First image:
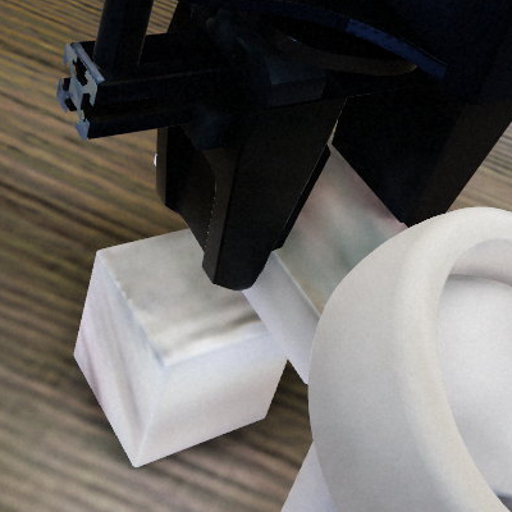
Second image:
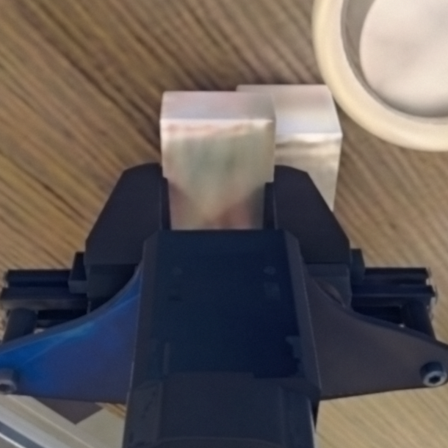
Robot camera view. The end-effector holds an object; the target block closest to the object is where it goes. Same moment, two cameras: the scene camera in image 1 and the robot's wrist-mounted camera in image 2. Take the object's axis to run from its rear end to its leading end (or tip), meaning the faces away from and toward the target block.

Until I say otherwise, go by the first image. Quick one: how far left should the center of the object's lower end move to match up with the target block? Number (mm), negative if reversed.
+13
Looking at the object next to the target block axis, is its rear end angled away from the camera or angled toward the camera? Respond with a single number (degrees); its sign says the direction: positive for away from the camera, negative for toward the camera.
0
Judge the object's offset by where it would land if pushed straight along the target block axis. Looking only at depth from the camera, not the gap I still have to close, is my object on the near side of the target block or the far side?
It's on the far side.
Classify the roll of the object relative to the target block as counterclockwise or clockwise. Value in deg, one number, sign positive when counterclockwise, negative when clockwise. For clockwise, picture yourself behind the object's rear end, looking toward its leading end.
0
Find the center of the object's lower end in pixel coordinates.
(287, 249)
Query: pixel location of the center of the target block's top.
(201, 283)
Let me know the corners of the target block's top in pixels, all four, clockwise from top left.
(93, 246), (231, 214), (307, 319), (165, 365)
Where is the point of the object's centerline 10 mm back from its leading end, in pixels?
(300, 211)
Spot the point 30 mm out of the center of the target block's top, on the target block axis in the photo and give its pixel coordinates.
(239, 157)
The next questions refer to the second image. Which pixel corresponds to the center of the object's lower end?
(218, 183)
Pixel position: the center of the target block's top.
(288, 176)
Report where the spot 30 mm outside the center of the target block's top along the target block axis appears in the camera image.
(297, 244)
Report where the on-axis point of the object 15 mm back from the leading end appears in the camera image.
(218, 215)
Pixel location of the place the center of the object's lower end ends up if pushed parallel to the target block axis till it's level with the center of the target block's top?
(218, 183)
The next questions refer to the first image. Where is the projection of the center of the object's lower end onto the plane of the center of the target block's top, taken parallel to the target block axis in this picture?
(286, 250)
